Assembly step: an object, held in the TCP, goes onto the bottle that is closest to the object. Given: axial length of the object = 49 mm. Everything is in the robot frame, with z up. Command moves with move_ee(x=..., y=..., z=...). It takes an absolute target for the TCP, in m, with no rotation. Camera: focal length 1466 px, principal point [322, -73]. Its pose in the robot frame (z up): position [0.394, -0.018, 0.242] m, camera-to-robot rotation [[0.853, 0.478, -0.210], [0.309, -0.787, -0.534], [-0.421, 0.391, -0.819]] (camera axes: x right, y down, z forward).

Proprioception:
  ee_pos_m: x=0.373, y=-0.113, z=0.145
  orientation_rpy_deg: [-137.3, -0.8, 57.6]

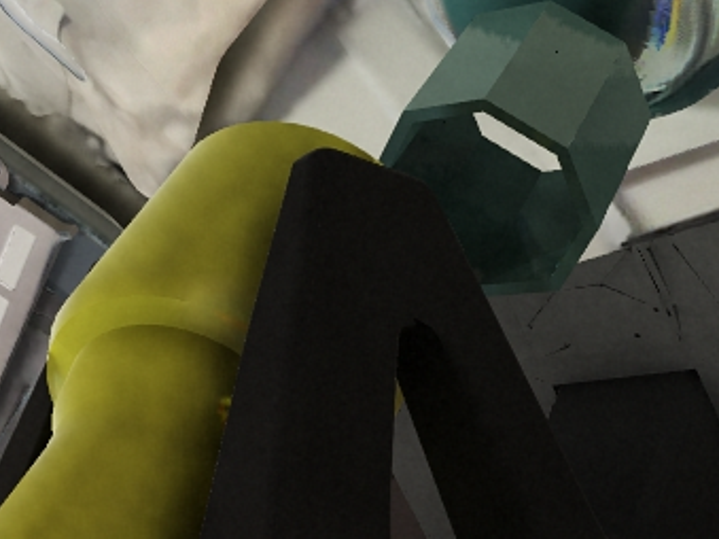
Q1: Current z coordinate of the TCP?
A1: 0.145 m
